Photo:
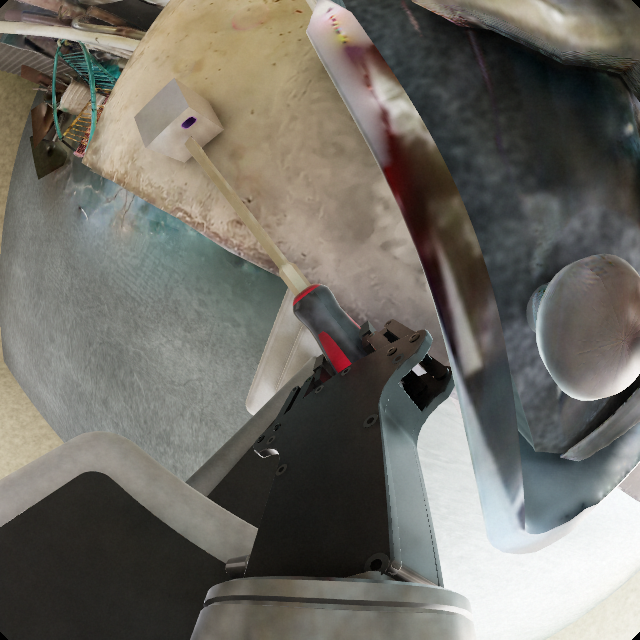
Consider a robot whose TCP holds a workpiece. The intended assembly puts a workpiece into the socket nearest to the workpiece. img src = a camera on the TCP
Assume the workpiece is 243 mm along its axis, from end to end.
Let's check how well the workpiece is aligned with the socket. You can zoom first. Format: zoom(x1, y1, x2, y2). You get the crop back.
zoom(130, 100, 230, 200)
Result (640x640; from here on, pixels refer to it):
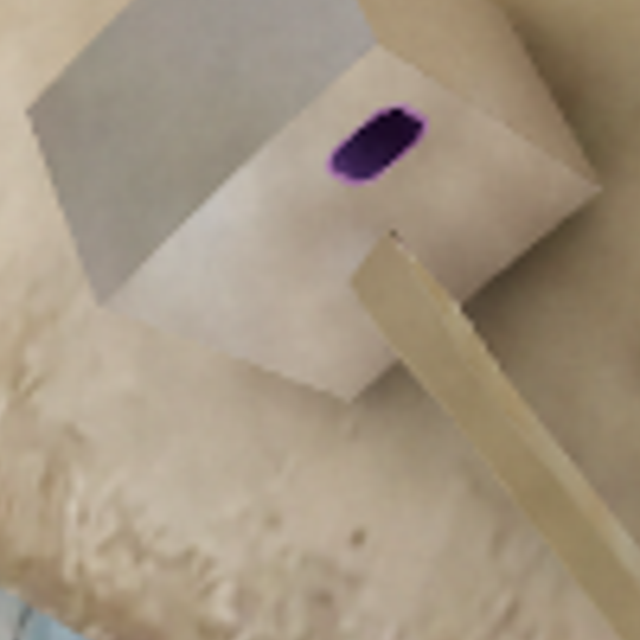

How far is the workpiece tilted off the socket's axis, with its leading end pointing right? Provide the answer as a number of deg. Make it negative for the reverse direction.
-8

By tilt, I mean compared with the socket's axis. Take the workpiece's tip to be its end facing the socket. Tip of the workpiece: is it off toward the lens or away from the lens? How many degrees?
Away from the lens, 2°

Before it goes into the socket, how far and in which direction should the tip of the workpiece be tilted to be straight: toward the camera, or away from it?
2° toward the camera

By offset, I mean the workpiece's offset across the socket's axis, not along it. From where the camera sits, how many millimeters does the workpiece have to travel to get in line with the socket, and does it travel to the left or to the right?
6.2 mm, to the right

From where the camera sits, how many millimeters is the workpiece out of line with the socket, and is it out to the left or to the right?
6.2 mm, to the left

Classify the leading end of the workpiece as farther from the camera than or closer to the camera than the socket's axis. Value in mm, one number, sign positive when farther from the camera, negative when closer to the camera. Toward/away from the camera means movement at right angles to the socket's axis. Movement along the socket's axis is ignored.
1.1

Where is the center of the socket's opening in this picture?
[376, 145]

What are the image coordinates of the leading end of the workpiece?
[369, 256]

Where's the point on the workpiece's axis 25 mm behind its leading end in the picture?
[471, 389]

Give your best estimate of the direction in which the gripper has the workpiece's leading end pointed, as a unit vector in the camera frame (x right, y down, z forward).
[-0.61, -0.80, -0.01]

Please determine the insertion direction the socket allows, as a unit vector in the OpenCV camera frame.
[-0.48, -0.88, -0.03]

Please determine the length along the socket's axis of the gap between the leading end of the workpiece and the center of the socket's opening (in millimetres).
14.4

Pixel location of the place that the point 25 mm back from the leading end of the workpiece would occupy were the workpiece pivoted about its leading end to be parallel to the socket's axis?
[444, 411]

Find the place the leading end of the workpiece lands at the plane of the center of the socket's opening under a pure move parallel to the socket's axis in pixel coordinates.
[330, 176]

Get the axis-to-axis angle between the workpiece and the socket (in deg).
9

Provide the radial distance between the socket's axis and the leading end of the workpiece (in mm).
6.3
